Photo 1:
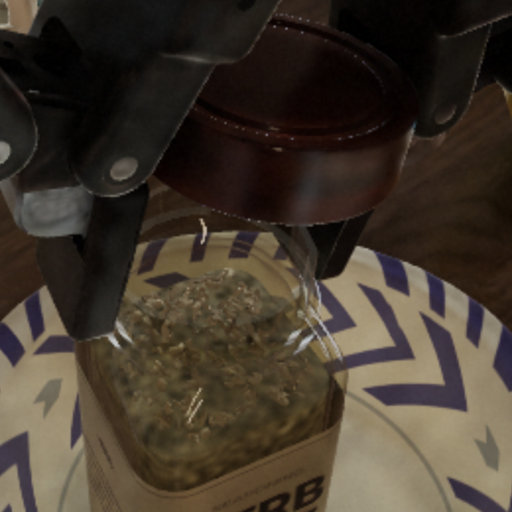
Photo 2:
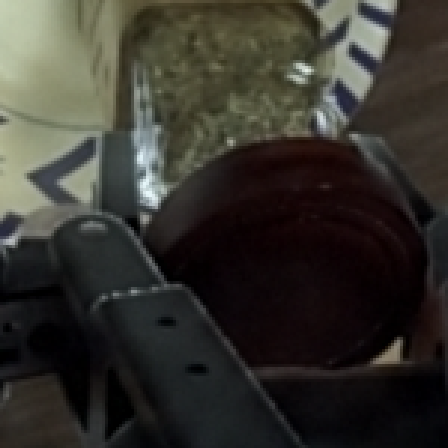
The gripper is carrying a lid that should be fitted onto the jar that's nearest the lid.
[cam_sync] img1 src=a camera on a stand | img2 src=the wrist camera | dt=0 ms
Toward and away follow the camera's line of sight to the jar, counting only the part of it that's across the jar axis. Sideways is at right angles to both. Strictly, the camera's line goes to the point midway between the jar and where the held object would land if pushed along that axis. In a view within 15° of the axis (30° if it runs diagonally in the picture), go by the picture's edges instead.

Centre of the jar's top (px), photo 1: (209, 247)
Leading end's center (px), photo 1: (261, 141)
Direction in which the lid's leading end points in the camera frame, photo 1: [-0.12, 0.82, 0.56]
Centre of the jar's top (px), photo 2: (262, 183)
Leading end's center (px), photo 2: (277, 250)
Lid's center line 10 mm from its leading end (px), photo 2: (288, 293)
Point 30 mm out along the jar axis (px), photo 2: (319, 291)
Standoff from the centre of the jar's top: 24 mm
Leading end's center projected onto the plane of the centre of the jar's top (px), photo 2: (234, 164)
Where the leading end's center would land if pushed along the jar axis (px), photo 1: (252, 254)

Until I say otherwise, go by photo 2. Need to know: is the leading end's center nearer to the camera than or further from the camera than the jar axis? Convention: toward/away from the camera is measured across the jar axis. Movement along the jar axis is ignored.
Nearer

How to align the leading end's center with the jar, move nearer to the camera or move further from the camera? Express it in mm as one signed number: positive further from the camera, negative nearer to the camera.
7

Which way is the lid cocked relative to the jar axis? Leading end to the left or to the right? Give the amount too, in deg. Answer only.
8° right
